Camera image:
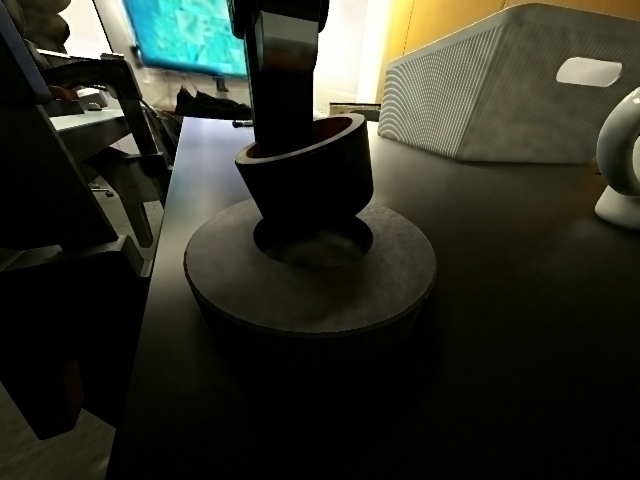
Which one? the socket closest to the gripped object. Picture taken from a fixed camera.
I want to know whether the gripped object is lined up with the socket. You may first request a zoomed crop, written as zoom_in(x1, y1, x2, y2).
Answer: zoom_in(160, 90, 400, 330)
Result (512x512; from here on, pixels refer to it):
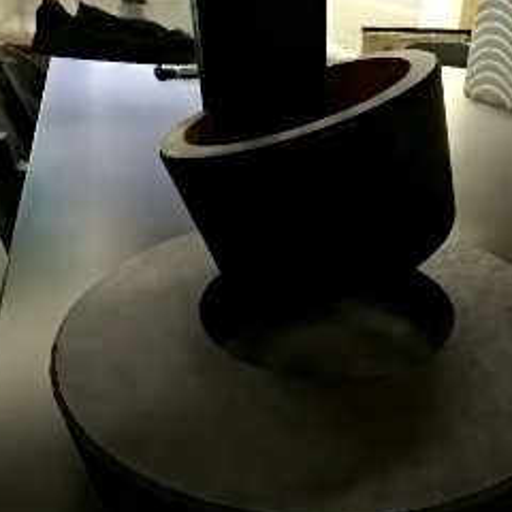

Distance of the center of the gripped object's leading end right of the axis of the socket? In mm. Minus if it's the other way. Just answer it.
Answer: 0.7

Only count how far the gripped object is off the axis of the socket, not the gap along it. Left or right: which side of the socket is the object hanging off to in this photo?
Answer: right
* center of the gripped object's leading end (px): (334, 232)
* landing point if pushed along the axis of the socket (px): (332, 273)
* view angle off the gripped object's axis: 63°
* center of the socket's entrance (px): (328, 297)
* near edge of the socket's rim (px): (324, 380)
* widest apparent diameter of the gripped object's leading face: 241 px
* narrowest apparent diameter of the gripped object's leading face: 114 px
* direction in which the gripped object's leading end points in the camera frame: [0.26, 0.74, 0.62]

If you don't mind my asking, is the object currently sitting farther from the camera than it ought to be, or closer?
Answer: farther

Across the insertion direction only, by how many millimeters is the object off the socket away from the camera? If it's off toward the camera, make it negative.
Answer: +9.9 mm
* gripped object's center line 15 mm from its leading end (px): (311, 159)

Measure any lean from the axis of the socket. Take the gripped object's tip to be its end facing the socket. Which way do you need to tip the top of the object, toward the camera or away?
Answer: away

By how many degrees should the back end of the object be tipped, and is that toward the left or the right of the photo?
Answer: 18°, toward the right.
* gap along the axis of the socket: 9.3 mm
